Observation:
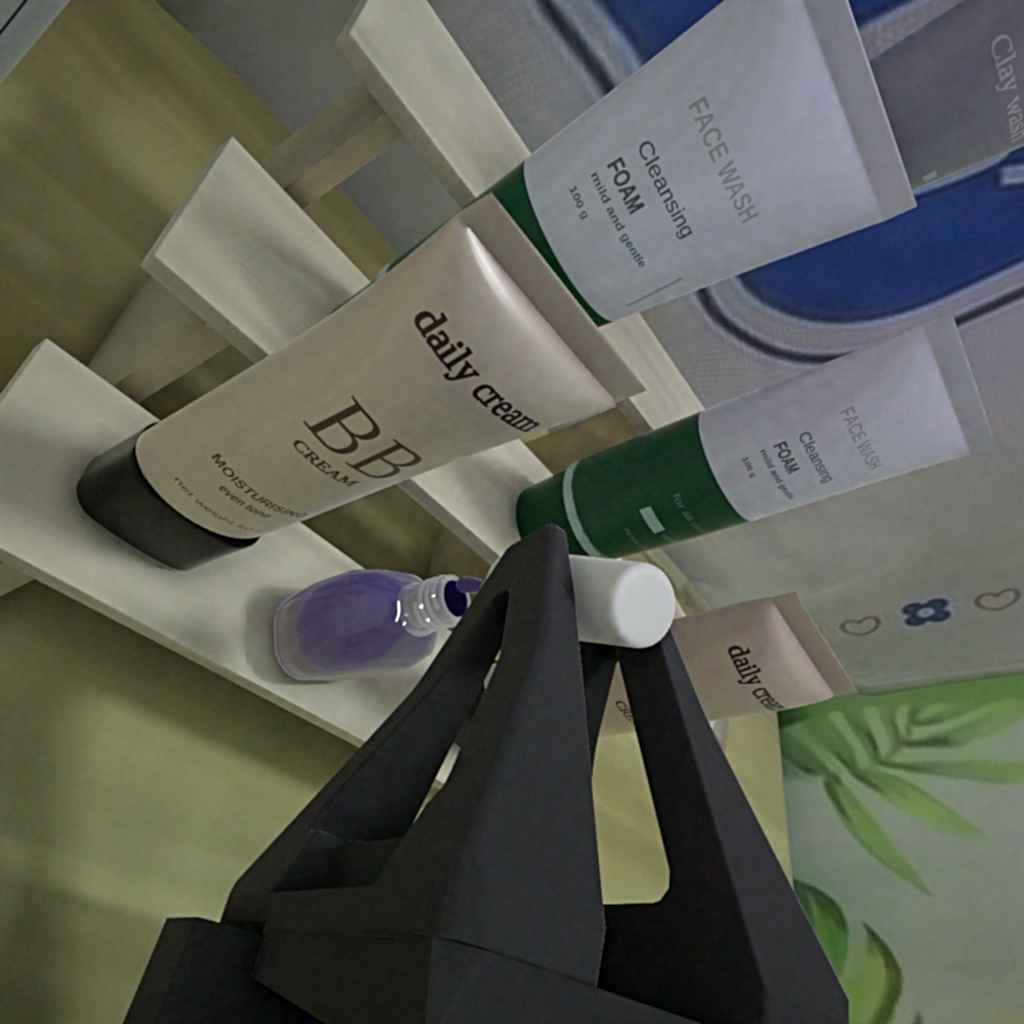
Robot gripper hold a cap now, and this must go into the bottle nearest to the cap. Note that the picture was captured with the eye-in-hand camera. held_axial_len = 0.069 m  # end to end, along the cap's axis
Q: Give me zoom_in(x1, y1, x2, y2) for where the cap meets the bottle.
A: zoom_in(410, 530, 520, 640)
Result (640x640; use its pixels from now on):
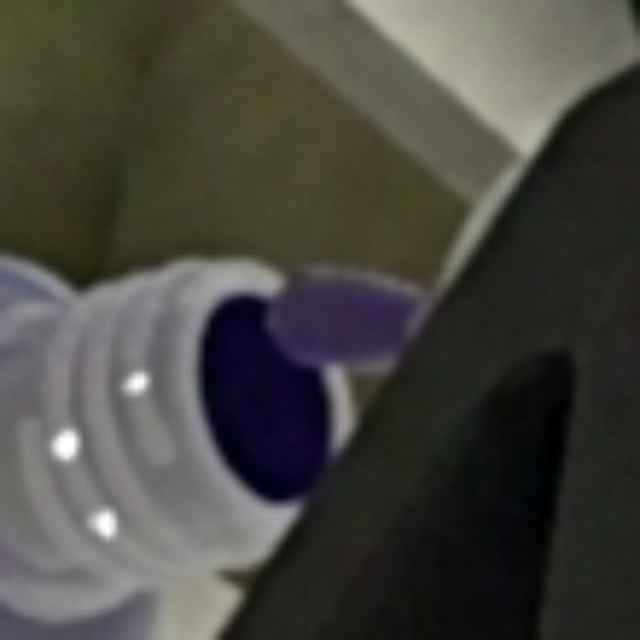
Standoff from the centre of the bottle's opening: 3 mm
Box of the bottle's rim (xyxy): [197, 292, 336, 504]
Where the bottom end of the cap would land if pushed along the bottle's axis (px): (248, 329)
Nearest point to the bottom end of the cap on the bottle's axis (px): (318, 382)
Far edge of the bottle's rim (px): (329, 378)
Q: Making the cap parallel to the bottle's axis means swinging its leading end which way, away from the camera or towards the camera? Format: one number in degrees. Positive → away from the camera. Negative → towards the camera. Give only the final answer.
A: -29
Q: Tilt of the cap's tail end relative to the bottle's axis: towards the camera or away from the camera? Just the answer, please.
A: Towards
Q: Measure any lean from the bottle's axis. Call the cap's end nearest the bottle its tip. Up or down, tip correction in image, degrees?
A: Down 10°
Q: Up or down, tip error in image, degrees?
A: Up 10°
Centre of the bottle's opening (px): (268, 397)
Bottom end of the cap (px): (298, 314)
